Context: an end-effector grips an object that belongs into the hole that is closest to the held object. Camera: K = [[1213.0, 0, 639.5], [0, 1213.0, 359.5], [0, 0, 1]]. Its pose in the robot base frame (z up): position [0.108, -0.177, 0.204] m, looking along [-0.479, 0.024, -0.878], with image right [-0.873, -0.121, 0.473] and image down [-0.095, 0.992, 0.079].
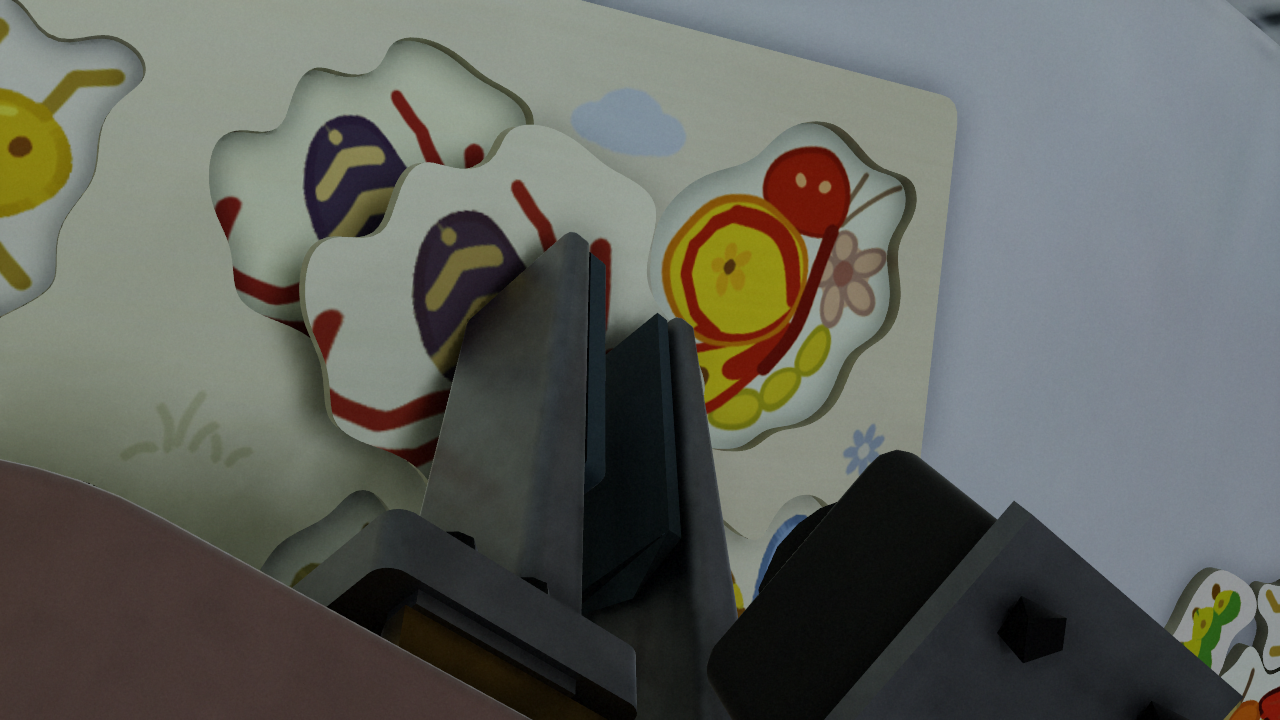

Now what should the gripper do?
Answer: Tilt the object's tail end 2 degrees up in the image, pivoting on its leading end. Move the object 15.7 mm up in the image and 7.7 mm toward the camera. Then guide it straight in.
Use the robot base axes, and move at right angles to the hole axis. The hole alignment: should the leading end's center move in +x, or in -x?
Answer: +x
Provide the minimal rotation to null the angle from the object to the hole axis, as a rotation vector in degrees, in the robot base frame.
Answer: [2, 0, 0]
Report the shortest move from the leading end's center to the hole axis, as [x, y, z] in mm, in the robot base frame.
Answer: [8.2, -15.5, 0.0]
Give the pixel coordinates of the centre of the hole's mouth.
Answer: (411, 241)
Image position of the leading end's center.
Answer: (510, 351)
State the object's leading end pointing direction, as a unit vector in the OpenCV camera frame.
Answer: [-0.47, -0.11, 0.87]
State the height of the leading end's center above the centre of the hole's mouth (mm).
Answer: 28.5 mm
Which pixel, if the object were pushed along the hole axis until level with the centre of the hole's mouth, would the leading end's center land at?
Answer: (446, 339)
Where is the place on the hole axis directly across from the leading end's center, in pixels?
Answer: (470, 240)
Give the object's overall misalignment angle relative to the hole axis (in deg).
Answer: 2 degrees
